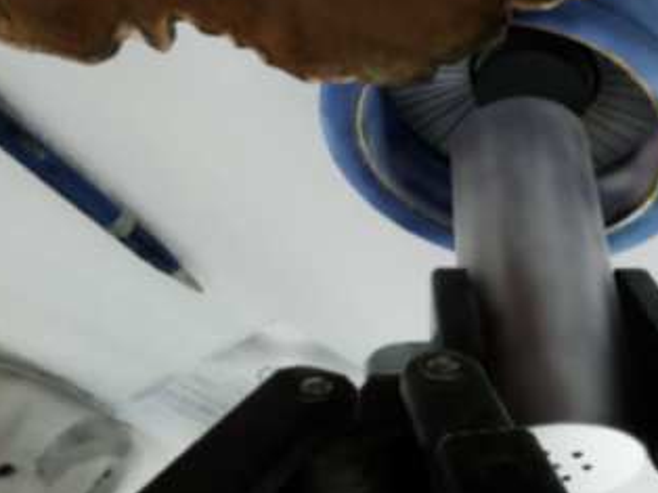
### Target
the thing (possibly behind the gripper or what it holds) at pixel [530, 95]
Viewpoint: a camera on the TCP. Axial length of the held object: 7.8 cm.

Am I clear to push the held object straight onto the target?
No. Swing the held object's back end 12° to the left and 3° further from the camera, pivoting on its leading end. Shift the held object 1.5 mm further from the camera. Then push it straight on.
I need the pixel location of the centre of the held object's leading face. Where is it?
[518, 149]
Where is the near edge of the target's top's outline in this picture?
[539, 48]
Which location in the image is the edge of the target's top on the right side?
[590, 105]
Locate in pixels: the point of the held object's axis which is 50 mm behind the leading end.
[539, 329]
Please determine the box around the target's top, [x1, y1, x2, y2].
[472, 47, 591, 138]
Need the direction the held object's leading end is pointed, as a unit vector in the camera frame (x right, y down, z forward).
[0.00, -0.76, 0.64]
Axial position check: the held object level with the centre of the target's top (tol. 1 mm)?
No
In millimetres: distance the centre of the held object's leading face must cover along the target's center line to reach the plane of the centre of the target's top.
20.2 mm
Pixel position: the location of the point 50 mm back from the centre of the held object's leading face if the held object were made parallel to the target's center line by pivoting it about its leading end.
[483, 330]
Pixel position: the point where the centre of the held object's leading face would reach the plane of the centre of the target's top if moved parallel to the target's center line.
[529, 90]
